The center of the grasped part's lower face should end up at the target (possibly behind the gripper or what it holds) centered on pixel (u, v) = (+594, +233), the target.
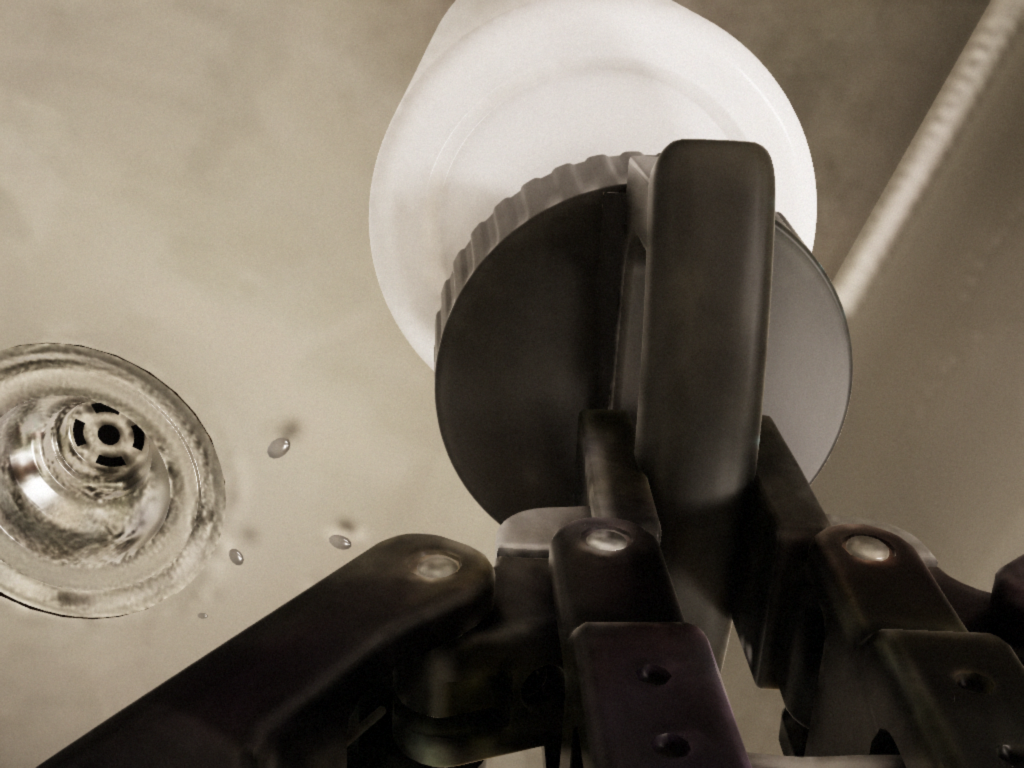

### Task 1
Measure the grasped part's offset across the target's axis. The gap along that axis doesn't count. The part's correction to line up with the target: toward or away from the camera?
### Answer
Toward

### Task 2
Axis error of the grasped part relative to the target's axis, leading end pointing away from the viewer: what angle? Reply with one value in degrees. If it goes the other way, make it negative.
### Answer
-1

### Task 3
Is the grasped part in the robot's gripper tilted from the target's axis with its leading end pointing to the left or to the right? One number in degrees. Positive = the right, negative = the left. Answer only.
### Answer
-1
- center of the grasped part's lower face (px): (628, 343)
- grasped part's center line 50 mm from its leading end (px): (672, 468)
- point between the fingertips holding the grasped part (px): (666, 472)
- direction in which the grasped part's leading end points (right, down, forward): [-0.03, -0.38, 0.93]
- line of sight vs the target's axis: 15 deg
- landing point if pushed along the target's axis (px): (612, 291)
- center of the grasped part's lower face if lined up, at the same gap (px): (608, 279)
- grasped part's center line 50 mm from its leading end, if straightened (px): (665, 466)
